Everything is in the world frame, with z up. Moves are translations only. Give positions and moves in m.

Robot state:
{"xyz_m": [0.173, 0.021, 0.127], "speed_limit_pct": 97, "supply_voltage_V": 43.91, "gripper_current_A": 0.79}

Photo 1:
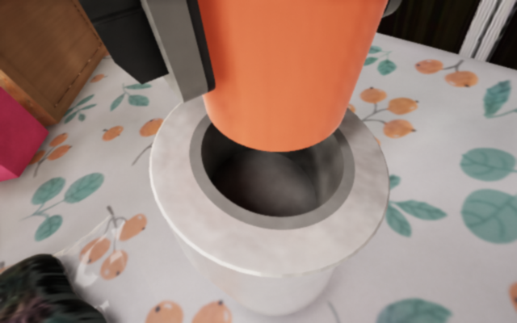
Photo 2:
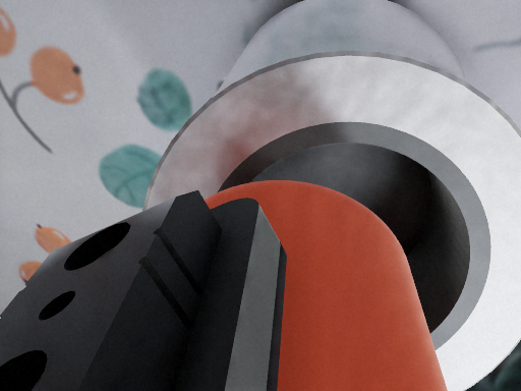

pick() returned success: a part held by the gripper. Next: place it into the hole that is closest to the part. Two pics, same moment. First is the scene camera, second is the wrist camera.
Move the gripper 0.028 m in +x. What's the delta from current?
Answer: [0.028, 0.000, 0.000]

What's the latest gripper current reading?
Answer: 0.79 A
